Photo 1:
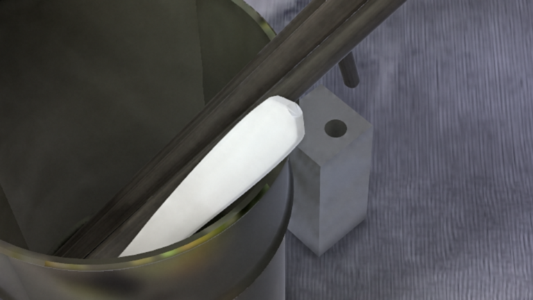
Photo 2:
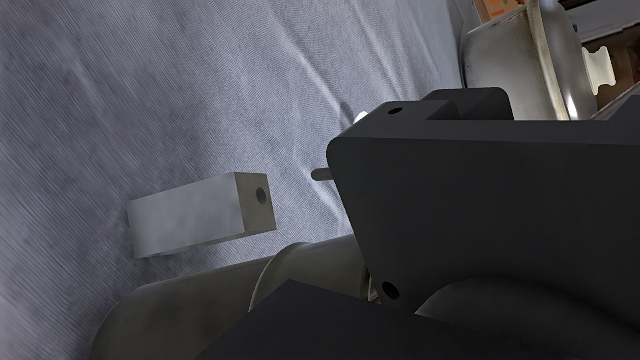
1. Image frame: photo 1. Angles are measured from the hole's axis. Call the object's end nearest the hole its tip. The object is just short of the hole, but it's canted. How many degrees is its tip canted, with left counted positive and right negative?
-11.7°

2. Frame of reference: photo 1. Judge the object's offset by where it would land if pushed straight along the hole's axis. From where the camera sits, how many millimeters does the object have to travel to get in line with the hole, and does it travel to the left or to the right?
4 mm, to the left

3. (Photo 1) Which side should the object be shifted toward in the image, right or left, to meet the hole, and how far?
Left, 4 mm
